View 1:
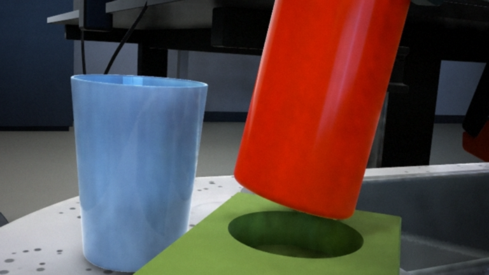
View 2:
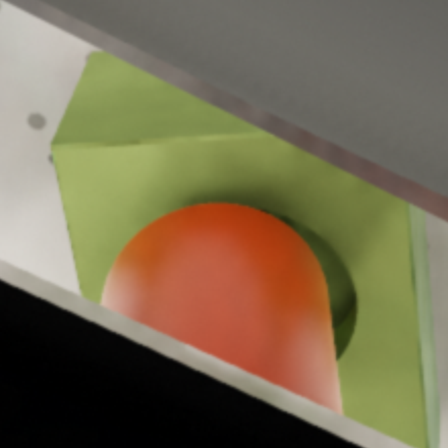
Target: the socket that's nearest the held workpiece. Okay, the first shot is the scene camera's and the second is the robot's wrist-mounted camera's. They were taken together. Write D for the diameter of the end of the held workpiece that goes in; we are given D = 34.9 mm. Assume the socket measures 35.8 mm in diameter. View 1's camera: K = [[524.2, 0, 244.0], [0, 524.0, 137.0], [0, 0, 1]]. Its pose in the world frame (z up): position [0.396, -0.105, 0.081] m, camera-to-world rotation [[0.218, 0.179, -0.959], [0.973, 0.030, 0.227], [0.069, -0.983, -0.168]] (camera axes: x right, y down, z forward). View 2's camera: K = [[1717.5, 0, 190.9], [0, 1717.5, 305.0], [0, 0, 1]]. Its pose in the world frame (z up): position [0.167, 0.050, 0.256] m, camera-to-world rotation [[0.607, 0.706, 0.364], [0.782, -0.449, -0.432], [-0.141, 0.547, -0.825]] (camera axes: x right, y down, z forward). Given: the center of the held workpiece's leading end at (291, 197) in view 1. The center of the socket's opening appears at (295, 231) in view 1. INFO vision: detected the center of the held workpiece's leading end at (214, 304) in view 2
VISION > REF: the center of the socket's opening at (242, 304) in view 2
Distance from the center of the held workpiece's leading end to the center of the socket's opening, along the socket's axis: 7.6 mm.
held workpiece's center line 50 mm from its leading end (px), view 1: (349, 21)
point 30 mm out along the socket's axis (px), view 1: (305, 120)
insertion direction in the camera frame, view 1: [-0.07, 0.98, 0.17]
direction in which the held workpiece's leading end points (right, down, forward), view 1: [-0.30, 0.95, 0.08]
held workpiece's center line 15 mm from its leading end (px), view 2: (220, 346)
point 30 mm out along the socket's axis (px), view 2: (218, 420)
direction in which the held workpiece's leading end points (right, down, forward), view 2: [-0.04, -0.40, 0.91]
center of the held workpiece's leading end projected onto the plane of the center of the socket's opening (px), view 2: (221, 277)
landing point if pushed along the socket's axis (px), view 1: (289, 224)
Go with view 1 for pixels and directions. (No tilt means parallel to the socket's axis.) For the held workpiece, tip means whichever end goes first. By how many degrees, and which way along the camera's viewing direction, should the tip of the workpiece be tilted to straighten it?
6° away from the camera
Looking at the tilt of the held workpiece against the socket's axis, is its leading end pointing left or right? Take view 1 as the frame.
left
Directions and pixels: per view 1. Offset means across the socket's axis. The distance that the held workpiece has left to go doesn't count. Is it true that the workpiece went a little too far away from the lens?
Yes
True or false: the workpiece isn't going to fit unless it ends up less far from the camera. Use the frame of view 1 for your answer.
True
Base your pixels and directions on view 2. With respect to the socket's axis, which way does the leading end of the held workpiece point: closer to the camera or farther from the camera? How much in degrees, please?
farther, 12 deg
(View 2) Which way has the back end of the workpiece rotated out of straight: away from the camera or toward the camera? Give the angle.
Toward the camera, 12°
